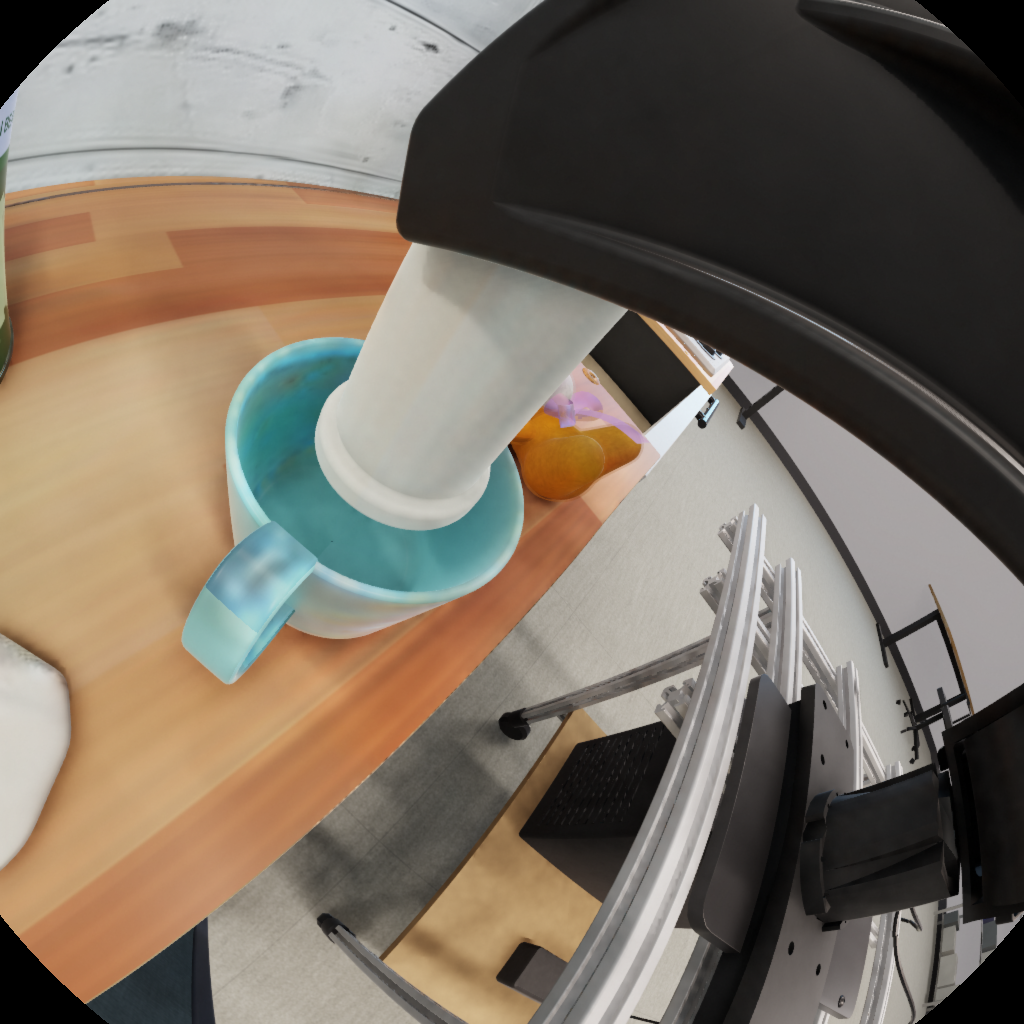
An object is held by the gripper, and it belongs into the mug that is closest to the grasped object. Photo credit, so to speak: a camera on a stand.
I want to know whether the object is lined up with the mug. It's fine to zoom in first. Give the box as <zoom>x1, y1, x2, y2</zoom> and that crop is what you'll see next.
<zoom>140, 170, 730, 760</zoom>
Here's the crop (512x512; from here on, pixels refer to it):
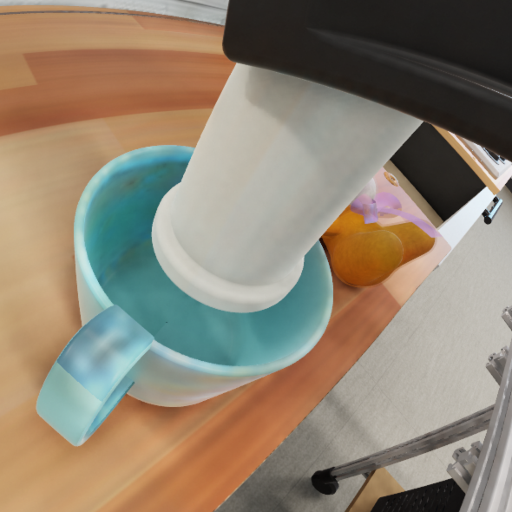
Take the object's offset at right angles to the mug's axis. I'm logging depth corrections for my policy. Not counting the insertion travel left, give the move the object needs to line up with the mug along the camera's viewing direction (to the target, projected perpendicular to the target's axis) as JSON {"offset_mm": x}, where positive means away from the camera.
{"offset_mm": 4.6}
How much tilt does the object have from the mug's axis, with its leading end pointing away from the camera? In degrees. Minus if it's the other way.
3
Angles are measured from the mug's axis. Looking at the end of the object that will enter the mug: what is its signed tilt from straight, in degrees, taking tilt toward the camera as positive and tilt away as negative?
-3°
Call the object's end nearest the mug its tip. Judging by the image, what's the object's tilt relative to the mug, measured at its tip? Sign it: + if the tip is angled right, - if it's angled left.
3°
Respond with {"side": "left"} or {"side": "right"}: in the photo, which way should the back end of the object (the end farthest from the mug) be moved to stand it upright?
{"side": "right"}
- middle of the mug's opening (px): [218, 238]
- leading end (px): [226, 246]
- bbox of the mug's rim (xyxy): [83, 148, 327, 364]
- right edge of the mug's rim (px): [326, 310]
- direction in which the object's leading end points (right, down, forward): [-0.53, 0.51, 0.68]
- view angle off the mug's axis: 47°
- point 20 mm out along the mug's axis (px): [266, 168]
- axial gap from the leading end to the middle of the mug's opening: 3.5 mm
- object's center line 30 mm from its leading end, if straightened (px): [315, 125]
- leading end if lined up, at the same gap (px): [226, 227]
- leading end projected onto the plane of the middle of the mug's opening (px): [218, 257]
